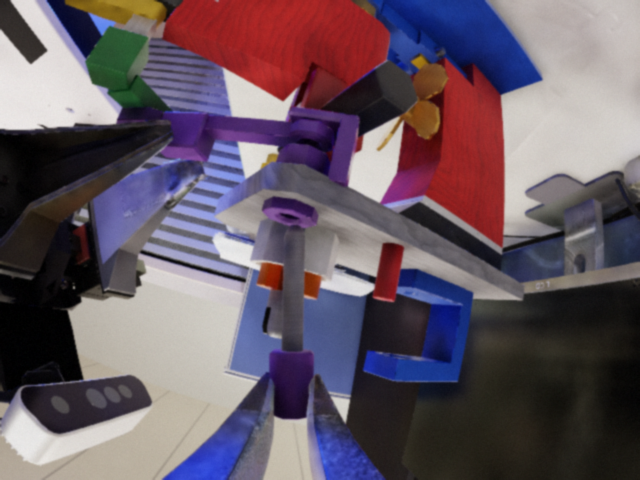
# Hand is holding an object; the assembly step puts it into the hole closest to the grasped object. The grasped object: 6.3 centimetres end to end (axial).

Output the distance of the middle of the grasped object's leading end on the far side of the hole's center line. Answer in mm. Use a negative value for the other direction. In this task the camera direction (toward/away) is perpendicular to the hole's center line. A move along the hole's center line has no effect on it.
-0.9

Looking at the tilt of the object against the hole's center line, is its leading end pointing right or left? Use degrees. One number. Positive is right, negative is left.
-11.8

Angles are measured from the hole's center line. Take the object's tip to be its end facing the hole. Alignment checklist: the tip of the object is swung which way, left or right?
left

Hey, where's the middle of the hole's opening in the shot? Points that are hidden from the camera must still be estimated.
(288, 218)

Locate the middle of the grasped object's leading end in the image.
(295, 225)

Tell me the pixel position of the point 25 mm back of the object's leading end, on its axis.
(293, 300)

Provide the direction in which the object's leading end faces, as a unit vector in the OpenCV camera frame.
[0.01, -0.98, 0.21]

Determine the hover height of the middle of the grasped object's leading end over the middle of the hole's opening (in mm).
2.2

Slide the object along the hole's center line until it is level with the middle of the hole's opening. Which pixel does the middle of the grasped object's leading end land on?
(296, 219)

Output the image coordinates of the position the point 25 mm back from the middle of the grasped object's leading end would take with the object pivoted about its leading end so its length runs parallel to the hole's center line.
(277, 298)
